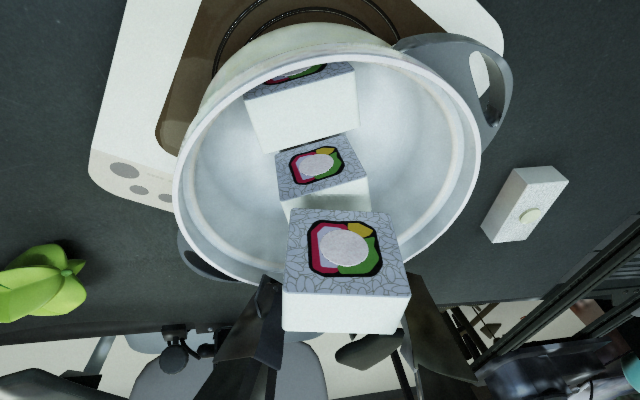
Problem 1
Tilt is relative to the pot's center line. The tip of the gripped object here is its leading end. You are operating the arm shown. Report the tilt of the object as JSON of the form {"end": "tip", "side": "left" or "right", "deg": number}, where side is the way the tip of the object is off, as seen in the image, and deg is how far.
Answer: {"end": "tip", "side": "right", "deg": 8}
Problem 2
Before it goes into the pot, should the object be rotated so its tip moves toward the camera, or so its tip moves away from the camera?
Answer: It should be rotated so its tip moves toward the camera.
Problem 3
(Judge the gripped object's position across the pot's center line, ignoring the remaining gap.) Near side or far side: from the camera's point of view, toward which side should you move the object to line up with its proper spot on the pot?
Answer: Near side
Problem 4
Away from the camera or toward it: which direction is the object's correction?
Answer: Toward the camera.
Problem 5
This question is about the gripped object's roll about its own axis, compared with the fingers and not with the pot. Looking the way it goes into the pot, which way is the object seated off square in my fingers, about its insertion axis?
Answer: Clockwise
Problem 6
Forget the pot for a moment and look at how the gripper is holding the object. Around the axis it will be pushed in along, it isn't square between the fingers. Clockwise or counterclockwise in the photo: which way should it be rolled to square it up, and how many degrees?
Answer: counterclockwise, 16 degrees
